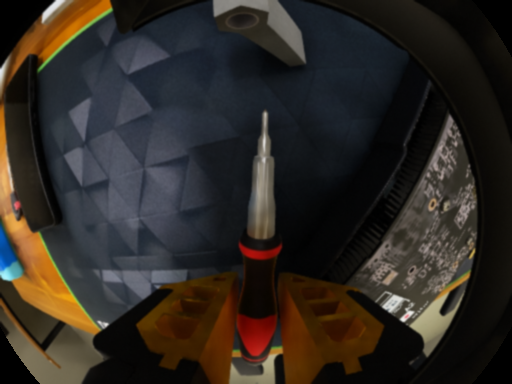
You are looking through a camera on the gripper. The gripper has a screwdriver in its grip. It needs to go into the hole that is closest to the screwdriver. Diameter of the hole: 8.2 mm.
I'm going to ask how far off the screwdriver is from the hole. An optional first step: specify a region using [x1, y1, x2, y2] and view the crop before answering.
[140, 0, 390, 250]
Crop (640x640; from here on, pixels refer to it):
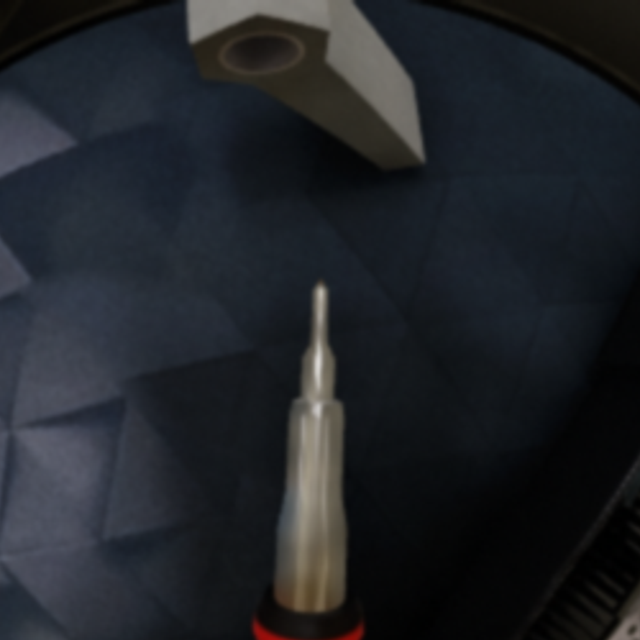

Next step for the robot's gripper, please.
Swing the screwdriver's tail end 7 deg right, pivoting on its leading end. Shift the screwdriver 4.1 mm left and 11.3 mm closer to the camera. Then push it straight in.
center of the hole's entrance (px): (261, 54)
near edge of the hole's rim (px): (258, 35)
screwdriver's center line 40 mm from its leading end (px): (309, 583)
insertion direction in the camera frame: [-0.09, -0.95, -0.28]
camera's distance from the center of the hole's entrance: 6.2 cm
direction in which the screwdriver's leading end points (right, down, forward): [0.03, -0.96, -0.27]
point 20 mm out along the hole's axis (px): (277, 214)
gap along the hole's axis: 25.9 mm
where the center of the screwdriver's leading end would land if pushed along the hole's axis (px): (301, 94)
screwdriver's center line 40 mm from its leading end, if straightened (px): (343, 580)
